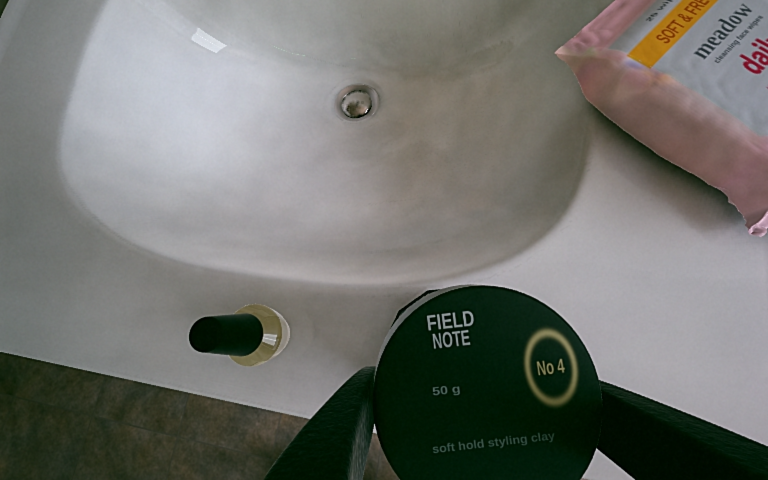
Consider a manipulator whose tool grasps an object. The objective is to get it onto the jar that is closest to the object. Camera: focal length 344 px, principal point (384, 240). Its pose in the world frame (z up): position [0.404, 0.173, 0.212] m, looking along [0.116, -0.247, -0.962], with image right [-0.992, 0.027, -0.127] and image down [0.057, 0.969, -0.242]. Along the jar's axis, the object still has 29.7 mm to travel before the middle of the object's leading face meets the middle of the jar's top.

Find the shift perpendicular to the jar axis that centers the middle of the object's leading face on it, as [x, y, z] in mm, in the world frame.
[4.7, -6.4, 0.0]
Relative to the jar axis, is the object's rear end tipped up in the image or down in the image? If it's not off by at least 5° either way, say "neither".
Down
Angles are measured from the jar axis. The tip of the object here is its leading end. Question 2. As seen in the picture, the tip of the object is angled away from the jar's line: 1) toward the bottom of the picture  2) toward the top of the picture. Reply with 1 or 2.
2
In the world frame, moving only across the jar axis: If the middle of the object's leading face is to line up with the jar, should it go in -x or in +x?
+x
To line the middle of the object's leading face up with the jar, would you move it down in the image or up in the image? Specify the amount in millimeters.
6.3 mm up
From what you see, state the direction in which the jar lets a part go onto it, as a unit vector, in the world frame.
[0.00, 0.00, -1.00]
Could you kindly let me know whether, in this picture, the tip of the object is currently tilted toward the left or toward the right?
The tip is tilted toward the left.
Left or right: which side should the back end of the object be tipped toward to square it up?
Left
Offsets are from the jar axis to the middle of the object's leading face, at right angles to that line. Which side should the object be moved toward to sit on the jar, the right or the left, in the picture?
left
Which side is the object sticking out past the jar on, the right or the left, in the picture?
right
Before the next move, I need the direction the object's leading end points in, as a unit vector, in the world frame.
[0.12, -0.14, -0.98]
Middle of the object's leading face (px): (472, 383)
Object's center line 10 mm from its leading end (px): (479, 392)
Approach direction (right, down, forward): [0.13, 0.24, 0.96]
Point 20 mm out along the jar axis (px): (456, 362)
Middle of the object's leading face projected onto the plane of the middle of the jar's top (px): (464, 372)
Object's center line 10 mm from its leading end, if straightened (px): (476, 387)
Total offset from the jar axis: 7.9 mm
